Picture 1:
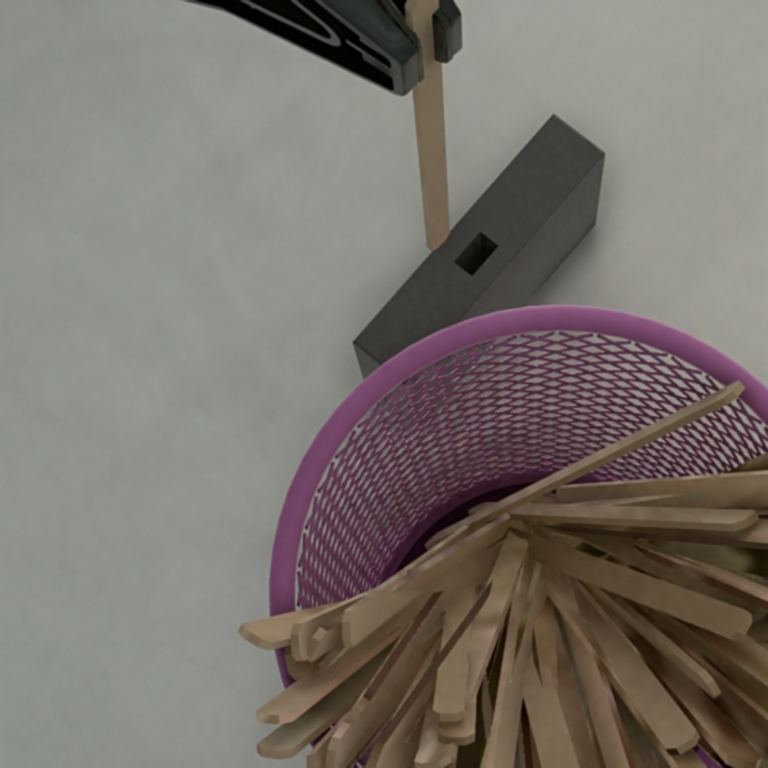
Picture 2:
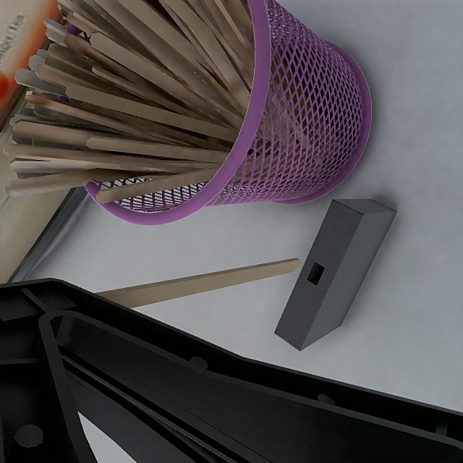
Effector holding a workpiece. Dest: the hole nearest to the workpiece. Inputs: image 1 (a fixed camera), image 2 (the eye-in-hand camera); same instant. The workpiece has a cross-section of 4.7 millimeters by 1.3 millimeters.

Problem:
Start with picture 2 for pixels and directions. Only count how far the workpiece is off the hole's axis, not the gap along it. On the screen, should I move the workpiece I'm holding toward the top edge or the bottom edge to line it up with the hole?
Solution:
bottom
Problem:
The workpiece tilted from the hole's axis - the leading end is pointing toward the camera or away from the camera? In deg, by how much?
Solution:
Toward, 1°
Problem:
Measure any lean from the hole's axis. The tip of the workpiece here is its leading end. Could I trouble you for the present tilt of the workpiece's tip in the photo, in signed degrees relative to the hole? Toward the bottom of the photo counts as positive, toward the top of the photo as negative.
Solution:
+2°
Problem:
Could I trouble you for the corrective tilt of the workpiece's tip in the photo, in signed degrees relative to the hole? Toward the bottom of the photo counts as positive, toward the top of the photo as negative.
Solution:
-2°
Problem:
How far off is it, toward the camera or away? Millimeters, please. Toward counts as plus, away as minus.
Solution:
+6.9 mm
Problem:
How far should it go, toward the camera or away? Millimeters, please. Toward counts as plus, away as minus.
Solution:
-6.9 mm
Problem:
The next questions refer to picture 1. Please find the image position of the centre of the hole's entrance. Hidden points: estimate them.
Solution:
(476, 253)
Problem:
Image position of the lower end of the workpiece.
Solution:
(438, 242)
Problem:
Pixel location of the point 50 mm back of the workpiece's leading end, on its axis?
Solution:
(432, 149)
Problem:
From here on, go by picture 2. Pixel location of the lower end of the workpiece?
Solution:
(297, 264)
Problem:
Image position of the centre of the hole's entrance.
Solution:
(315, 273)
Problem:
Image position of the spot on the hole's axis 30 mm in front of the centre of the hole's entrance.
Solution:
(276, 286)
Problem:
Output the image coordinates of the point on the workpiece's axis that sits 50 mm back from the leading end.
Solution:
(197, 284)
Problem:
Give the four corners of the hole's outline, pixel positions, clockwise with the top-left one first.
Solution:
(314, 261), (325, 267), (316, 285), (306, 279)
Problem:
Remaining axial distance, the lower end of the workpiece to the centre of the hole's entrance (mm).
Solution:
24.4 mm
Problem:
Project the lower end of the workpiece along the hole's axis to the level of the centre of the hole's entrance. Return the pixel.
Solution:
(327, 256)
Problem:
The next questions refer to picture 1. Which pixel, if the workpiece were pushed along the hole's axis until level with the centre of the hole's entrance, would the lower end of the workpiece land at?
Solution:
(442, 282)
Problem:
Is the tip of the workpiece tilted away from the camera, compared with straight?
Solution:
Yes
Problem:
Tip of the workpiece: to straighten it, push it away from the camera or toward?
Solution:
Toward
